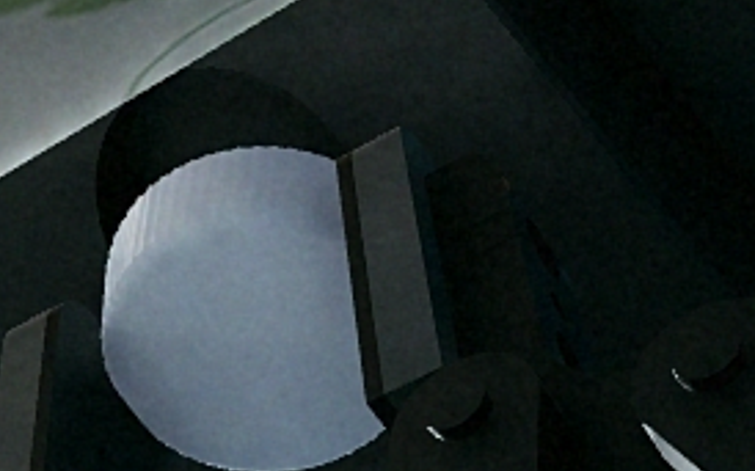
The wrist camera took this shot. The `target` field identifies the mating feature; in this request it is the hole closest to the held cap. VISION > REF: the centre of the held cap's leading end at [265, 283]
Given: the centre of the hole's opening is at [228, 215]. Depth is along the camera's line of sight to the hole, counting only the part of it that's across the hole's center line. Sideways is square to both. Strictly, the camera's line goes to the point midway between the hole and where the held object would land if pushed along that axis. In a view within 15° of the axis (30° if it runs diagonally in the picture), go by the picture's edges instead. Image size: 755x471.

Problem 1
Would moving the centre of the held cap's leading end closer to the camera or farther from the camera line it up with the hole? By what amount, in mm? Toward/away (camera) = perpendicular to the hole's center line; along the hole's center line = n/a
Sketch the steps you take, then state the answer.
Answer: Leading end at [265, 283], hole at [228, 215]
Gap along the axis ≈ 18.3 mm
Pushed straight in, it lands at [337, 220]
Its miss has a component of 81.2 px closer to the camera
Scale that way ≈ 7.7 px/mm
Offset = 81.2 / 7.7 = 10.5 mm
Answer: Farther, 10.5 mm
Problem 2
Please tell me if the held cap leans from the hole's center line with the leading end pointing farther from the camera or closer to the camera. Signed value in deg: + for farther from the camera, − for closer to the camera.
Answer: 11
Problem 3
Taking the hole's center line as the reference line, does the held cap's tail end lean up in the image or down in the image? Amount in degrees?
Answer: Down, 24°
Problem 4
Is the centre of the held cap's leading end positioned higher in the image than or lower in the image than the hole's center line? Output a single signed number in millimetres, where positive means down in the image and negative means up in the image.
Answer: 7.9
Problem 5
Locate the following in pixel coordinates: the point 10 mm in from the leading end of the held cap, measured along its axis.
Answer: [264, 341]
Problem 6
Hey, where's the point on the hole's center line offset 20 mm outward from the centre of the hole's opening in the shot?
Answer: [142, 282]
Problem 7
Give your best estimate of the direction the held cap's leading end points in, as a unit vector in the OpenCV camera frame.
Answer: [-0.02, -0.59, 0.81]
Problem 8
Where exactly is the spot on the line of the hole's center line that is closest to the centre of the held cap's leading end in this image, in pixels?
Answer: [150, 276]
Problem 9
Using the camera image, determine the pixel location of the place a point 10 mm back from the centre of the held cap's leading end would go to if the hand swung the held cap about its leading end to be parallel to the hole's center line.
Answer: [221, 321]
